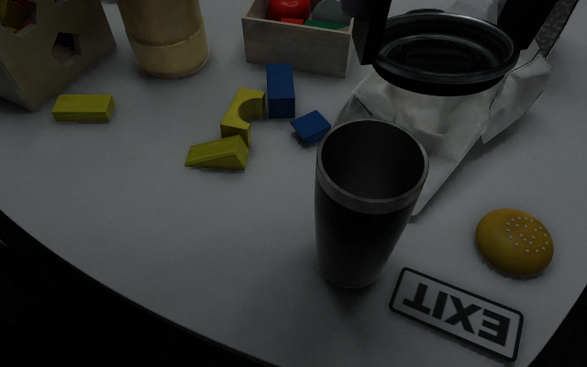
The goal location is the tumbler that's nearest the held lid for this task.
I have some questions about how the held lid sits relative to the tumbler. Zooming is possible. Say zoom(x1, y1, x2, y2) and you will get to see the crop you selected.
zoom(230, 0, 560, 330)
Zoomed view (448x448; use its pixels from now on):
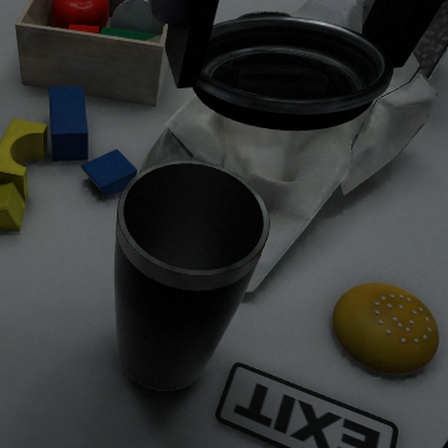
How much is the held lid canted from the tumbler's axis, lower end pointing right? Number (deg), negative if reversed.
+5.5
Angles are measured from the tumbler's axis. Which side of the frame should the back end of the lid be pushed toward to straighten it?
Right
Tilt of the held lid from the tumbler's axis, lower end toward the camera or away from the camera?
Toward
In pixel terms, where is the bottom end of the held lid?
[279, 85]
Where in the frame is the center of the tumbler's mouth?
[193, 213]
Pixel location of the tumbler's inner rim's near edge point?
[176, 267]
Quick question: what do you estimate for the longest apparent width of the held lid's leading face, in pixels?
183
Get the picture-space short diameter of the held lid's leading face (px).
82
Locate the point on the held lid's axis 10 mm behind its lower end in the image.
[284, 59]
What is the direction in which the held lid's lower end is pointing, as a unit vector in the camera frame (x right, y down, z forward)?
[0.04, 0.74, 0.67]
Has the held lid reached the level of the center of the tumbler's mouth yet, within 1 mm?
No
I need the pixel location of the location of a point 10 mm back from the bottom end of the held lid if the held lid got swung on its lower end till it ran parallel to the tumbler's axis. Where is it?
[286, 62]
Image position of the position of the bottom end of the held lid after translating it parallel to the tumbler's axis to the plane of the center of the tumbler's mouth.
[237, 217]
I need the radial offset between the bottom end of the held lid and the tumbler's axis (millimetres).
20.4
